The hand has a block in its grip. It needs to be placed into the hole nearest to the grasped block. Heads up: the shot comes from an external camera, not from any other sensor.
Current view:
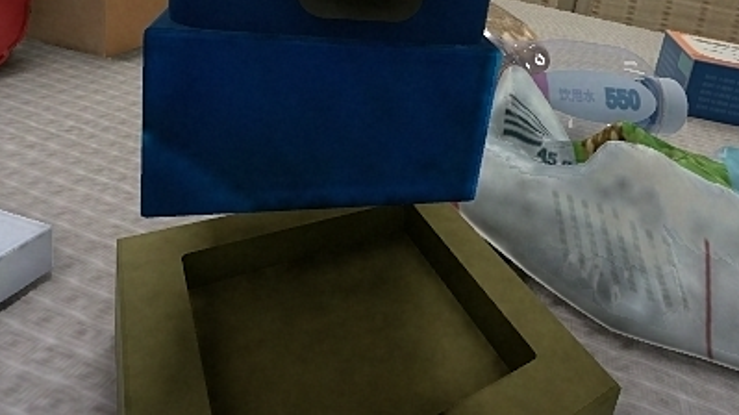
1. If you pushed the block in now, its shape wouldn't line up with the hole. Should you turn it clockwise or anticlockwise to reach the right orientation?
Turn it anticlockwise.

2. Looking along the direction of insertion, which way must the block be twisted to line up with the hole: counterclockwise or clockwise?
counterclockwise

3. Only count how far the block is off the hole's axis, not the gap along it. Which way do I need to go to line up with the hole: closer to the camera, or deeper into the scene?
Closer to the camera.

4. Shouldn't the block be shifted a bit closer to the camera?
Yes

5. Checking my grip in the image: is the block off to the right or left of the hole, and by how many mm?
Left, 13 mm

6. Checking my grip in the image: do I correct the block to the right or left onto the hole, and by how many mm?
Right, 13 mm

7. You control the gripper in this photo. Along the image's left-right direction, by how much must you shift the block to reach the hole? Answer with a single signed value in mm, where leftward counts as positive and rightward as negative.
-13 mm
